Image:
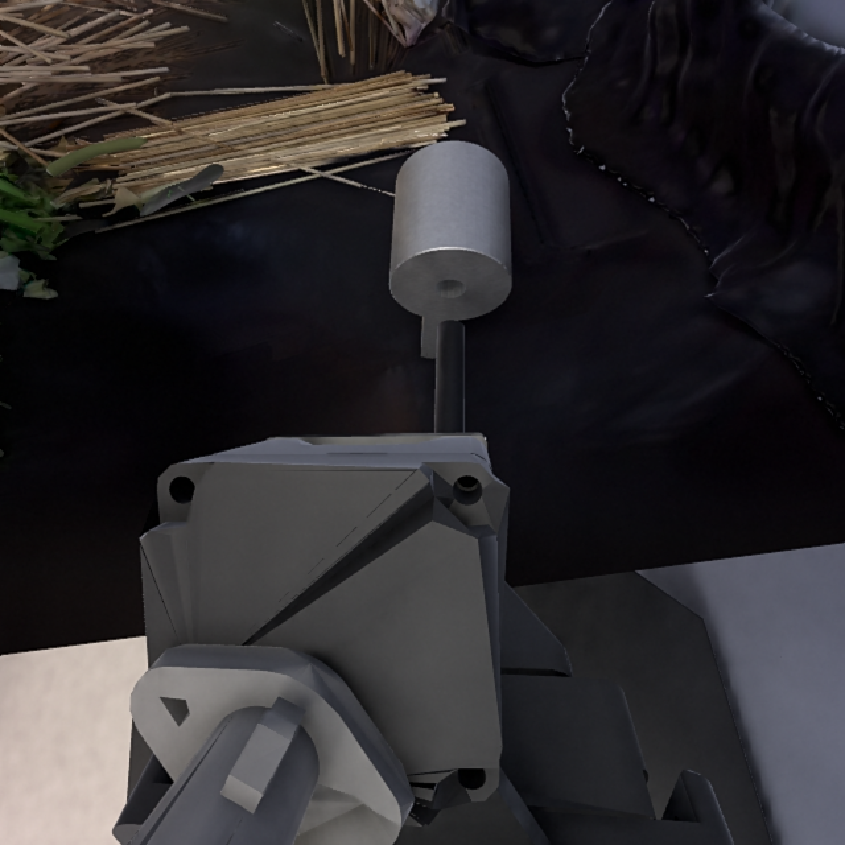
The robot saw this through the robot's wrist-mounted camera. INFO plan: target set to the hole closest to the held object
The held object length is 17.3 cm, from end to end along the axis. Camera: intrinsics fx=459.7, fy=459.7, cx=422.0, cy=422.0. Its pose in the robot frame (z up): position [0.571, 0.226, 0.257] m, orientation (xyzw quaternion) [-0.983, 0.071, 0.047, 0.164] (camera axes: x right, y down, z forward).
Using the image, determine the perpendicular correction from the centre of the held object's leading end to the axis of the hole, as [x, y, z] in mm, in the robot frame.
[-0.7, 0.1, 0.0]
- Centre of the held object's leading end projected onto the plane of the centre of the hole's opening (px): (451,289)
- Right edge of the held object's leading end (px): (464,327)
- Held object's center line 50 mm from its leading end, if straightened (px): (448,433)
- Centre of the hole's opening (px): (450,289)
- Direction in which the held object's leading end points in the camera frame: [0.04, -0.92, 0.38]
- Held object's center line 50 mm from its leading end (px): (449,430)

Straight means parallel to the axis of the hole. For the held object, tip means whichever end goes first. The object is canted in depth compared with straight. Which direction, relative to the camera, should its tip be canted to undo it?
Toward the camera

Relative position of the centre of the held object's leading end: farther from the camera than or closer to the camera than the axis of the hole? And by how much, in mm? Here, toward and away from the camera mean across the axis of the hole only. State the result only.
0 mm
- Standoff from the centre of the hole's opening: 20 mm

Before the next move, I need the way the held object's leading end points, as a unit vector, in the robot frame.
[0.15, 0.99, -0.07]

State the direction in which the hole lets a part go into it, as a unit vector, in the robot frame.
[0.16, 0.99, 0.00]
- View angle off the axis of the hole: 55°

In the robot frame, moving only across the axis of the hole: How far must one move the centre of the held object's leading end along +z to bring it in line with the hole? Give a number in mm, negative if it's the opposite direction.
0

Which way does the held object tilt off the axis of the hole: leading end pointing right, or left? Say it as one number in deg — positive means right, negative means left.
0
